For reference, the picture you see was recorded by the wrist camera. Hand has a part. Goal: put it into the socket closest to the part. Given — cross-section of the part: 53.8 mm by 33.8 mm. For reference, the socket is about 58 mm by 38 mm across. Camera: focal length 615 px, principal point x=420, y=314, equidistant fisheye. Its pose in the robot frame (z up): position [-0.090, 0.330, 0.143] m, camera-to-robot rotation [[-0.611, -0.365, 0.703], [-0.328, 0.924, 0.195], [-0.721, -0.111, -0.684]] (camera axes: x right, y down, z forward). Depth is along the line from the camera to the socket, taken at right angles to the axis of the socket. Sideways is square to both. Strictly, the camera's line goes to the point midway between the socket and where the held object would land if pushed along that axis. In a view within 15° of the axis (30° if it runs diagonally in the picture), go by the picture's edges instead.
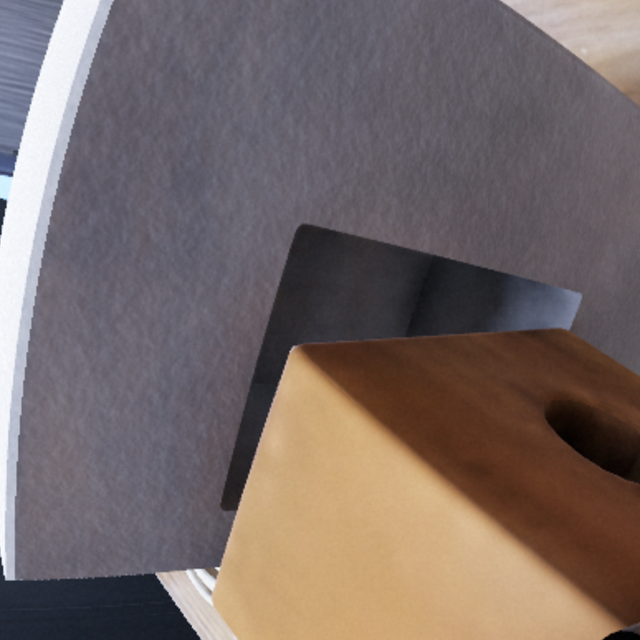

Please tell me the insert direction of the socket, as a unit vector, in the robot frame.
[1.00, 0.00, 0.00]
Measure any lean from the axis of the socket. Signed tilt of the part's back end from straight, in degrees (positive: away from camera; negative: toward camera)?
+13°
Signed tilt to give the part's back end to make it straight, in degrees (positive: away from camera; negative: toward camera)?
-13°
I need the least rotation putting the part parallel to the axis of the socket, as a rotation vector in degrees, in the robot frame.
[0, 11, 7]
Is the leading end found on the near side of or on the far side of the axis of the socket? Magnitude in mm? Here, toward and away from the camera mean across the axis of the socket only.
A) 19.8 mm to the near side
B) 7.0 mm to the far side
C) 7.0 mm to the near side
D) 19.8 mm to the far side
C
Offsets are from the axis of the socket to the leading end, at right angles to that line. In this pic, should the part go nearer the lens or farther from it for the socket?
Farther
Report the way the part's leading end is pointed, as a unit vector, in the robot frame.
[0.98, -0.12, 0.18]
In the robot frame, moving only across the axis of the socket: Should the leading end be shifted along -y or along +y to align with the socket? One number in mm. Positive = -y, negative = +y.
3.9
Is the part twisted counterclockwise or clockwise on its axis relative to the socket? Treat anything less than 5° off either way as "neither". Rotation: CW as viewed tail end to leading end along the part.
neither
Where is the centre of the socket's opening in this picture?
x=430, y=388
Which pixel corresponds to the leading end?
x=410, y=445
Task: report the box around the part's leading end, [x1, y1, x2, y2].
[203, 324, 562, 597]
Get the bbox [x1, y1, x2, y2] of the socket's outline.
[218, 221, 583, 511]
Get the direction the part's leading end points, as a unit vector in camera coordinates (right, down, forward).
[-0.69, -0.49, 0.54]
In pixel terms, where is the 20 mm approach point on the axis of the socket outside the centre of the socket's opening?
x=529, y=458
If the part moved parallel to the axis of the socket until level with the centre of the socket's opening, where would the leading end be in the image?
x=370, y=411
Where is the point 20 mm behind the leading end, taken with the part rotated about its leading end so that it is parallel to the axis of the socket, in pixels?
x=522, y=537
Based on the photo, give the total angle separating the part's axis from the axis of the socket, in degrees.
13
